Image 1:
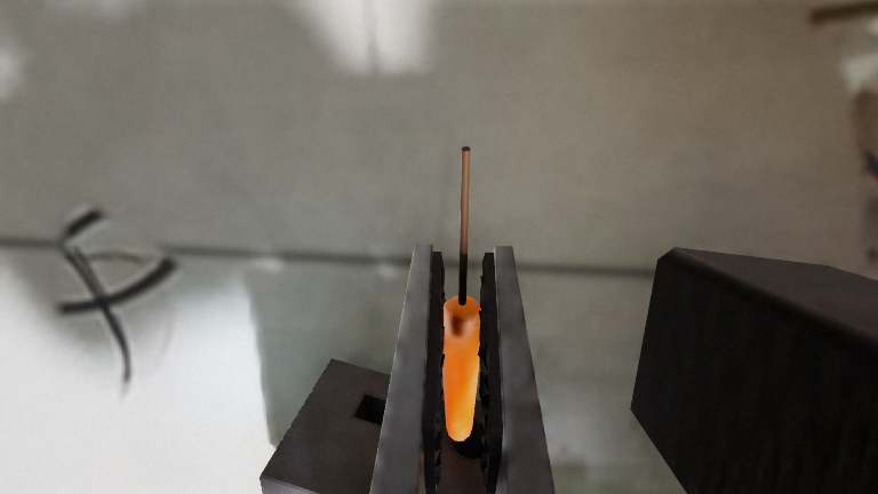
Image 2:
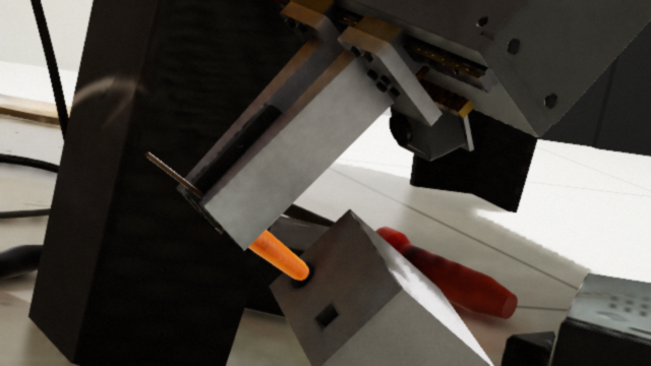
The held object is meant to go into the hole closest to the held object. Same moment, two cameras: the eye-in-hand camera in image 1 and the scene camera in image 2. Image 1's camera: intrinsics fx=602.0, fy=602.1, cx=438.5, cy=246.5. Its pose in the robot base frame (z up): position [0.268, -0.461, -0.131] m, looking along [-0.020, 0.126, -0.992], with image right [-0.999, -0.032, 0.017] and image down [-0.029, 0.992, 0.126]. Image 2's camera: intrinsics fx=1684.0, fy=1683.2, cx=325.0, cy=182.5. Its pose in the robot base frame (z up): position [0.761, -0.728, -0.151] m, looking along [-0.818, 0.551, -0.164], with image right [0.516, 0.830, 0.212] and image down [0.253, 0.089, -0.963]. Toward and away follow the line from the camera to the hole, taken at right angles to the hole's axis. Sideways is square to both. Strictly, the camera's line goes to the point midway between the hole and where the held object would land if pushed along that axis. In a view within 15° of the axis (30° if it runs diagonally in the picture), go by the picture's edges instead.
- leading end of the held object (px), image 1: (459, 433)
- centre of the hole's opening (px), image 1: (472, 439)
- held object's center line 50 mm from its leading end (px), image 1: (462, 290)
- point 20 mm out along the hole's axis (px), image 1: (480, 392)
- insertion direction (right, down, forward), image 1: [-0.07, 0.80, 0.60]
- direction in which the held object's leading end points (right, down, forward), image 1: [0.00, 0.82, 0.57]
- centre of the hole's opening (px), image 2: (302, 275)
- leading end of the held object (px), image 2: (303, 274)
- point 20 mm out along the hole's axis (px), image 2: (267, 246)
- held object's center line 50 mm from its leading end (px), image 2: (214, 205)
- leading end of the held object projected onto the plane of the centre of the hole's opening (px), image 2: (308, 278)
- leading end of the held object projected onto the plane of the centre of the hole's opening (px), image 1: (458, 439)

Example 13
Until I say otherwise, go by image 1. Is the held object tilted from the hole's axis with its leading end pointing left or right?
right

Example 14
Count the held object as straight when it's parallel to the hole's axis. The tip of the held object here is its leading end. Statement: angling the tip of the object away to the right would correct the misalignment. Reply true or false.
false

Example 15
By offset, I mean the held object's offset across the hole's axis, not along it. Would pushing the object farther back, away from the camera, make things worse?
No

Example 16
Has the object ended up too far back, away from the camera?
No

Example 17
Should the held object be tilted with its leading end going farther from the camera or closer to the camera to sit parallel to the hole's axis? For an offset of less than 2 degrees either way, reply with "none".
none

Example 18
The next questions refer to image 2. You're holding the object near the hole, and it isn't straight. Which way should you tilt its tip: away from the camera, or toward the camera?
toward

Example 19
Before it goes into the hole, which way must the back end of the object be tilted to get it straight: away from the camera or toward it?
The back end must be tilted 4° away from the camera.
